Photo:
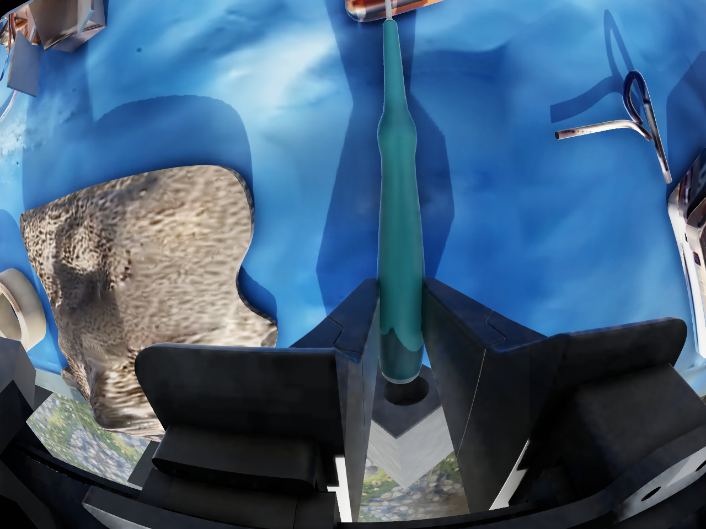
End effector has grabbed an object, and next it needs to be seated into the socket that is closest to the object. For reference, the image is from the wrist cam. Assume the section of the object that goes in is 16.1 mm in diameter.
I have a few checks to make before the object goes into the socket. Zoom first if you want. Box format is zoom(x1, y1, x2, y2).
zoom(300, 180, 560, 440)
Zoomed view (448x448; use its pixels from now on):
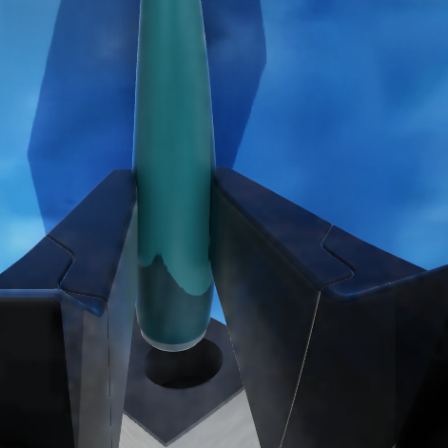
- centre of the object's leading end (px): x=173, y=336
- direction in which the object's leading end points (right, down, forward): [0.06, 0.94, 0.34]
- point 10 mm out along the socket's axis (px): x=178, y=325
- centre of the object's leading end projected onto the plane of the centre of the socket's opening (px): x=176, y=362

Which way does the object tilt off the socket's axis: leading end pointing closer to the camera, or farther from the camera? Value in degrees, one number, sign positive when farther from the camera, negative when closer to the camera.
1

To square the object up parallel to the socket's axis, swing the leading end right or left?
right

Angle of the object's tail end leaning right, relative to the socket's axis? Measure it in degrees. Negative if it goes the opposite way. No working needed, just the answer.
7
